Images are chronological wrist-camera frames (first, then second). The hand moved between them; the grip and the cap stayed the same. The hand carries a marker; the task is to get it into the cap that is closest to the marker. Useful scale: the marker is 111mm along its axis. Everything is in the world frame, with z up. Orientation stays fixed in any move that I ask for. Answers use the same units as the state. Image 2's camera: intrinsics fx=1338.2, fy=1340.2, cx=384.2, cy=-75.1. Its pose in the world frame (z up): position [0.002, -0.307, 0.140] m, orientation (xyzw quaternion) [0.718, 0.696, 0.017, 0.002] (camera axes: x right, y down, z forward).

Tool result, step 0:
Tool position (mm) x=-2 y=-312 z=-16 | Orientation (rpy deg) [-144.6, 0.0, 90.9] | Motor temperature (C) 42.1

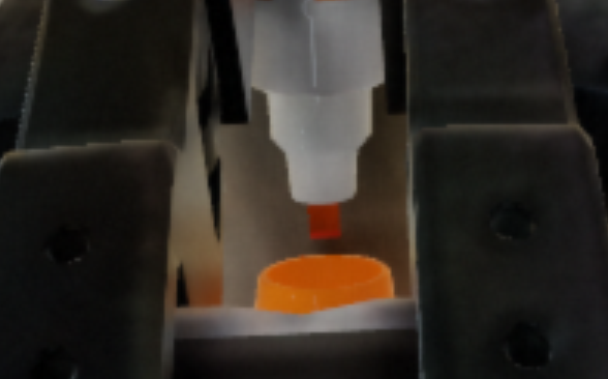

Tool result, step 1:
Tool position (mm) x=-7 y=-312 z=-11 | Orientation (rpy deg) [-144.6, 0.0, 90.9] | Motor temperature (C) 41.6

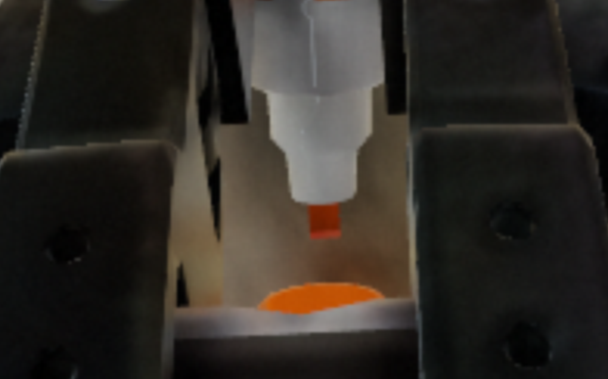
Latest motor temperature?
41.6 C
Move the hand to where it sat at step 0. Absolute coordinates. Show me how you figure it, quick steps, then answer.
Now at x=-7 y=-312 z=-11
Move by x=5 y=0 z=-5
x: -7 + 5 = -2
y: -312 + 0 = -312
z: -11 - 5 = -16
Final answer: x=-2 y=-312 z=-16
